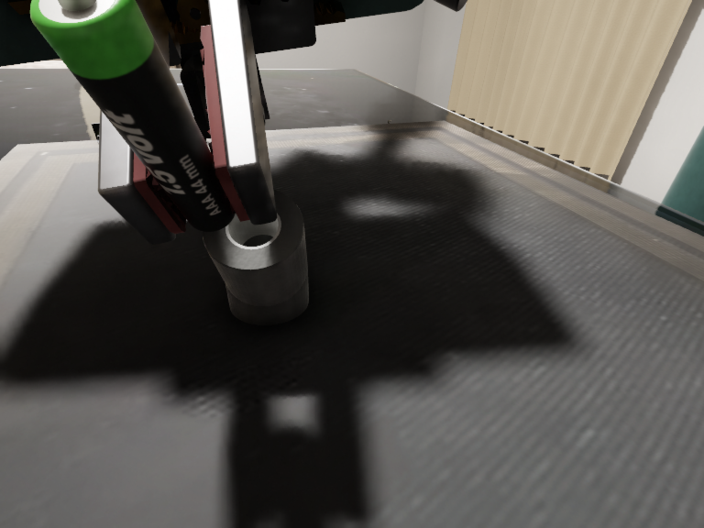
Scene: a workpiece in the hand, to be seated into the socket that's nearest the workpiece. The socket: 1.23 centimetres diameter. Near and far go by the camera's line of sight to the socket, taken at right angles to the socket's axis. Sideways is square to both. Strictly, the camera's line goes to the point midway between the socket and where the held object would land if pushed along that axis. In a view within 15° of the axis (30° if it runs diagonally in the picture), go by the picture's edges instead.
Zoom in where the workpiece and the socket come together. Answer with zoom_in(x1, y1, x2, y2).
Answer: zoom_in(40, 50, 410, 420)
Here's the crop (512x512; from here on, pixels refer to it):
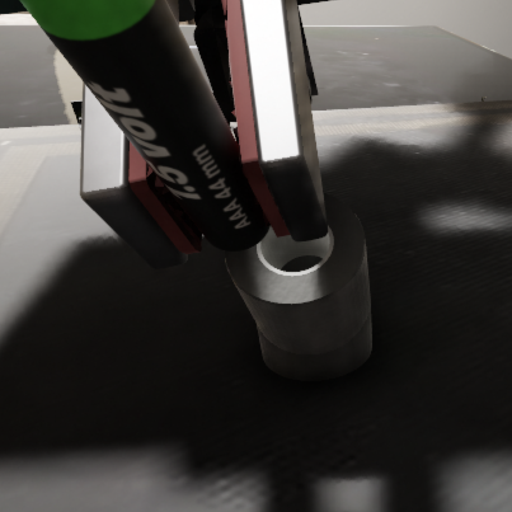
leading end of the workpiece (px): (238, 223)
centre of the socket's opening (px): (295, 243)
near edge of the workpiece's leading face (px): (248, 251)
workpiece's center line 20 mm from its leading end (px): (182, 135)
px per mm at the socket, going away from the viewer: 4.6
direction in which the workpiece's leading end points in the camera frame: [-0.02, 0.39, 0.92]
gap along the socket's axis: 14.3 mm
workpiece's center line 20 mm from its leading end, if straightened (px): (193, 123)
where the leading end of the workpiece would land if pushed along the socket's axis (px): (260, 271)
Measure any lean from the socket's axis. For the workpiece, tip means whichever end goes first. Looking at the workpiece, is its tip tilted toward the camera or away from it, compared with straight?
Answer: away
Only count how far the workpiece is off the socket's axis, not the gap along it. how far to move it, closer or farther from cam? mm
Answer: farther, 3.5 mm
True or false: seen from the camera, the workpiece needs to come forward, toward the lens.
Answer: False
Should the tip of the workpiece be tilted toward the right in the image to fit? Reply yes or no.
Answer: no
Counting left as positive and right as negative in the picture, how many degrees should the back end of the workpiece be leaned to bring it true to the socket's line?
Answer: -4°
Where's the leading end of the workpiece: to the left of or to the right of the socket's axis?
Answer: left
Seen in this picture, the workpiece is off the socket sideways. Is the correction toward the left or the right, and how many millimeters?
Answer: Toward the right, 7.5 mm
